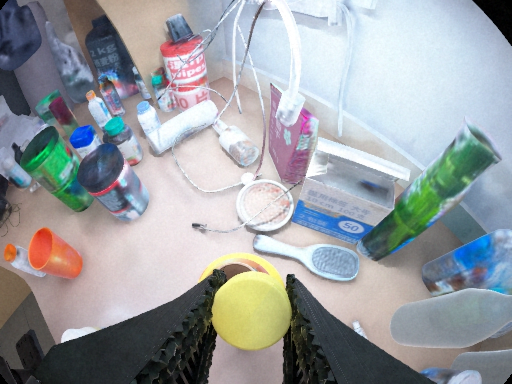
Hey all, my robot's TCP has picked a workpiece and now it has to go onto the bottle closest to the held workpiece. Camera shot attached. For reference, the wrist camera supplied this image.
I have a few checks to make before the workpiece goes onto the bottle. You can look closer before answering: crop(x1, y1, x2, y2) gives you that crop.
crop(190, 234, 340, 384)
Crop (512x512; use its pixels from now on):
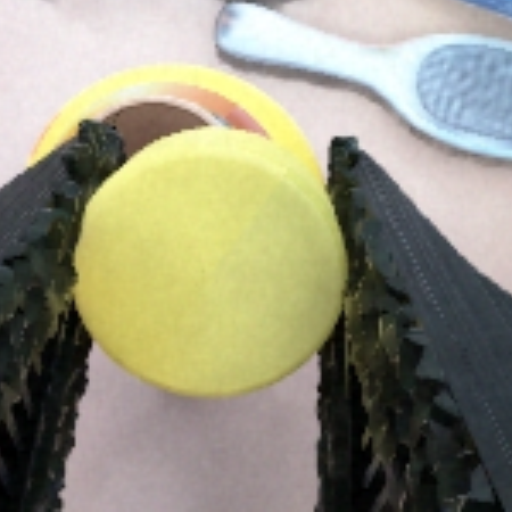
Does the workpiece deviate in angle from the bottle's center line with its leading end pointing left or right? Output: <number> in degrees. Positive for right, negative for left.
4
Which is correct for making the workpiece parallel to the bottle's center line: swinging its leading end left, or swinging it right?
Left
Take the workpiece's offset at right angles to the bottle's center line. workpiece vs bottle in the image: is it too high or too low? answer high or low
low
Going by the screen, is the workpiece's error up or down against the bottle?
The error is down on the screen.
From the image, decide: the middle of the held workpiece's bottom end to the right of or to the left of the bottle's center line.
Right
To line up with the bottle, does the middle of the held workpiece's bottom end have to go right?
No
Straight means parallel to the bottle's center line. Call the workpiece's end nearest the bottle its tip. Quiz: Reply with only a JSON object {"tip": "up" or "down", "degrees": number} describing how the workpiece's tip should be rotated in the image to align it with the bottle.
{"tip": "down", "degrees": 15}
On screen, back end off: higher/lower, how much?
Lower, 15°
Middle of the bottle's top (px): (152, 179)
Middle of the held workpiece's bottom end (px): (216, 244)
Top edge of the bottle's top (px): (154, 96)
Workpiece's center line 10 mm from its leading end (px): (210, 263)
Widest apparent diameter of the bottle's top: 174 px
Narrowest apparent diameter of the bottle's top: 164 px
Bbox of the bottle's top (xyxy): [67, 98, 238, 262]
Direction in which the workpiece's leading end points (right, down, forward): [0.06, 0.29, 0.96]
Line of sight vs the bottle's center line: 8°
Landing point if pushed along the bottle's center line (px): (216, 246)
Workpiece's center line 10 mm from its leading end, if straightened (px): (216, 240)
